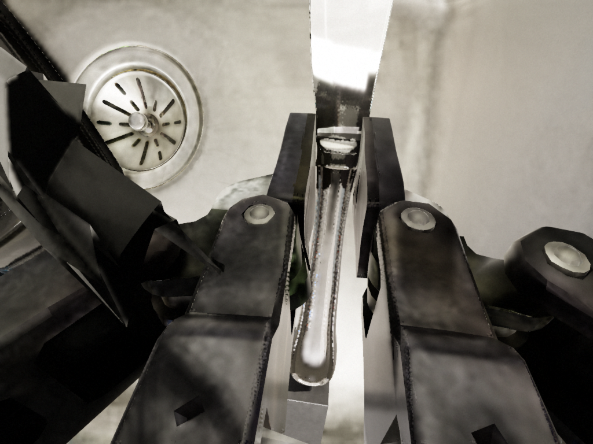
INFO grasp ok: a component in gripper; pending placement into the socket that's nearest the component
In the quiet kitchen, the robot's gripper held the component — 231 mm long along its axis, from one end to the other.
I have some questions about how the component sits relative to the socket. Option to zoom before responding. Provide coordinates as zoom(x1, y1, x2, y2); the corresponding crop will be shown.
zoom(160, 174, 430, 444)
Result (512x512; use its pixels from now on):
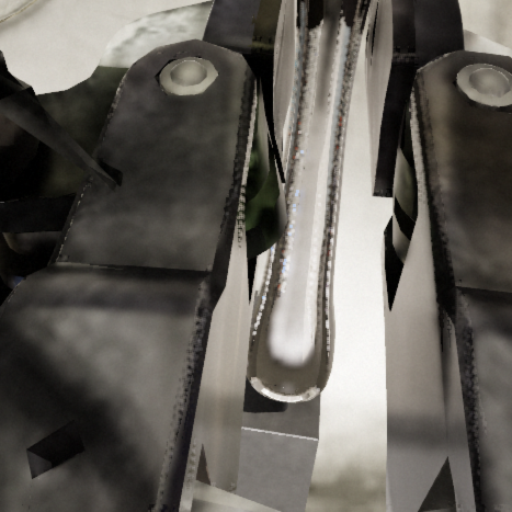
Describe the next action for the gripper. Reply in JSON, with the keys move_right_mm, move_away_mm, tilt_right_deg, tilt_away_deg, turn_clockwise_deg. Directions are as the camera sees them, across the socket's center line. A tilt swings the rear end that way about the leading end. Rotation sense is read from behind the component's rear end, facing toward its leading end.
{"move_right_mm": -9.5, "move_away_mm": 11.4, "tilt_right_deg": 0, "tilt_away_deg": 1, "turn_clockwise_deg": 0}
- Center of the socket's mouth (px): (248, 389)
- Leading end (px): (284, 389)
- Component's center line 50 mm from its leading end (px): (302, 249)
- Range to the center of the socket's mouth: 19.4 cm
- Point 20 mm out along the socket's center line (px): (251, 344)
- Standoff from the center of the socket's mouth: 20.3 mm
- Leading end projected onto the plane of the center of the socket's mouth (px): (278, 434)
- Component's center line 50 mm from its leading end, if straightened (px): (303, 245)
